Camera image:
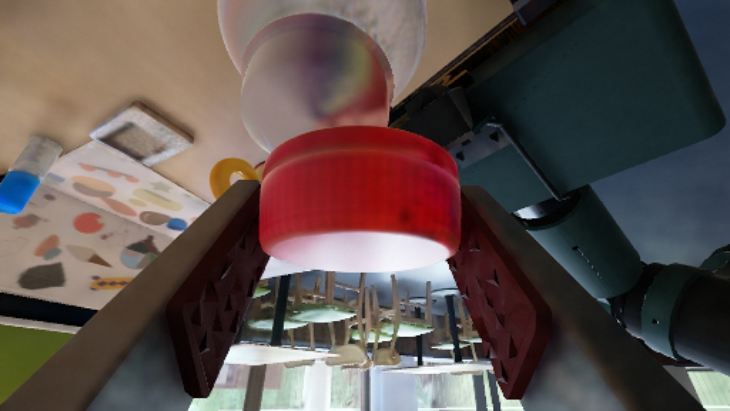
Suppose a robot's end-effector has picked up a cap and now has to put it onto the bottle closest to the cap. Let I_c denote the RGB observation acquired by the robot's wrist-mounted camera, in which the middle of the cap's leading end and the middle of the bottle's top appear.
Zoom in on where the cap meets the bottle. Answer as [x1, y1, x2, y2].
[170, 0, 540, 370]
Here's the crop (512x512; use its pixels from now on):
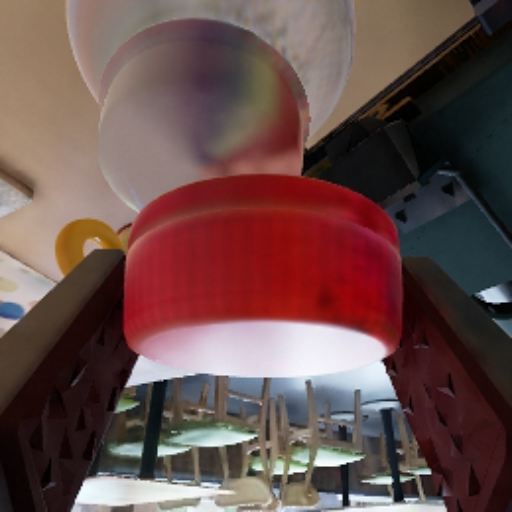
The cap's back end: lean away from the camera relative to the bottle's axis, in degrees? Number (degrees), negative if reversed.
9
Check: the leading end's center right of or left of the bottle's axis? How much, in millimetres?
right, 11.2 mm
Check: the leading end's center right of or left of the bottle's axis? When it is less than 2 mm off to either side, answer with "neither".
right
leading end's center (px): [264, 249]
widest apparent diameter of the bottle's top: 207 px
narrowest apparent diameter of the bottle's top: 148 px
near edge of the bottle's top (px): [199, 82]
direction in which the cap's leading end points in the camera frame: [0.01, -0.93, 0.37]
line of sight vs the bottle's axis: 46 deg
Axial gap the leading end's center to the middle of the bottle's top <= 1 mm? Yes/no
no
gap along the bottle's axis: 16.5 mm
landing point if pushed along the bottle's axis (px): [265, 173]
